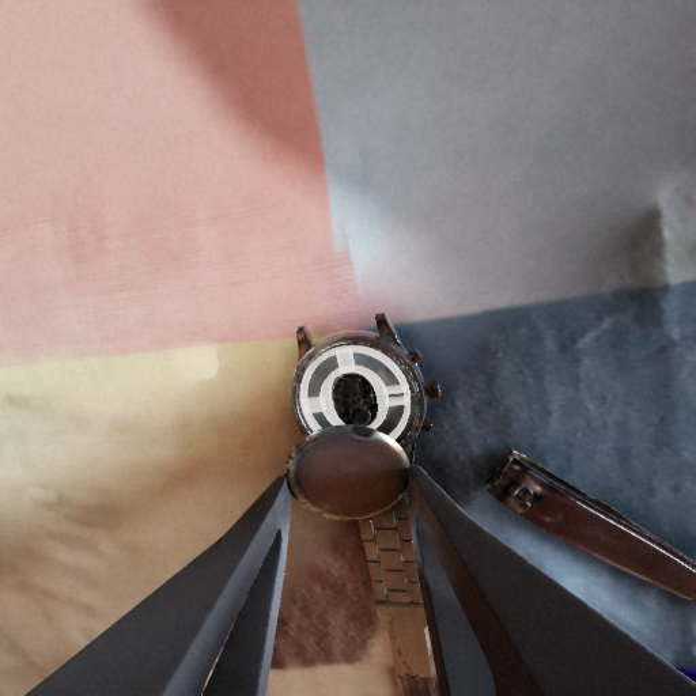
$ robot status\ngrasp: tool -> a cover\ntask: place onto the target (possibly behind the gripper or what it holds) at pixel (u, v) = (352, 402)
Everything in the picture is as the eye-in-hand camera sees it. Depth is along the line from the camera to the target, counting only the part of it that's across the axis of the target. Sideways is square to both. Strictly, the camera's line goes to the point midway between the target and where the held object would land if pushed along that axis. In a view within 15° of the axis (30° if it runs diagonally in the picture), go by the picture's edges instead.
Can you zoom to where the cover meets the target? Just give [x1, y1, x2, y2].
[230, 240, 620, 630]
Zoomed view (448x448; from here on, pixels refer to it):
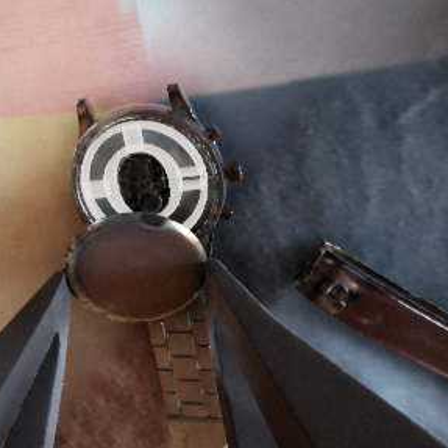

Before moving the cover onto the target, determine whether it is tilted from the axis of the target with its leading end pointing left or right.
left

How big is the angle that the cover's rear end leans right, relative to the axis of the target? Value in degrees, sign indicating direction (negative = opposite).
15.8

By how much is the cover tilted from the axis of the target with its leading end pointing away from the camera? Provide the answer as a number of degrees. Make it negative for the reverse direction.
-7.4

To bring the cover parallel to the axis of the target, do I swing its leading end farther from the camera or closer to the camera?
farther

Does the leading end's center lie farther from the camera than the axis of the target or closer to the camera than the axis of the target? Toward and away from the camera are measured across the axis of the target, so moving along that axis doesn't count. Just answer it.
farther

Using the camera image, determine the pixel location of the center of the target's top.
[141, 186]

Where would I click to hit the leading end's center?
[135, 267]

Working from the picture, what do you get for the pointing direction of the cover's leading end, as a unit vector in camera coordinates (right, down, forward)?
[0.00, -0.43, 0.90]

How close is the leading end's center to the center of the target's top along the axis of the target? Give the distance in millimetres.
6 mm

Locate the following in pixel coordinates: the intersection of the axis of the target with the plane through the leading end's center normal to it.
[136, 195]

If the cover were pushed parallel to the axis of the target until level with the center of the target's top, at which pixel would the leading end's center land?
[139, 255]
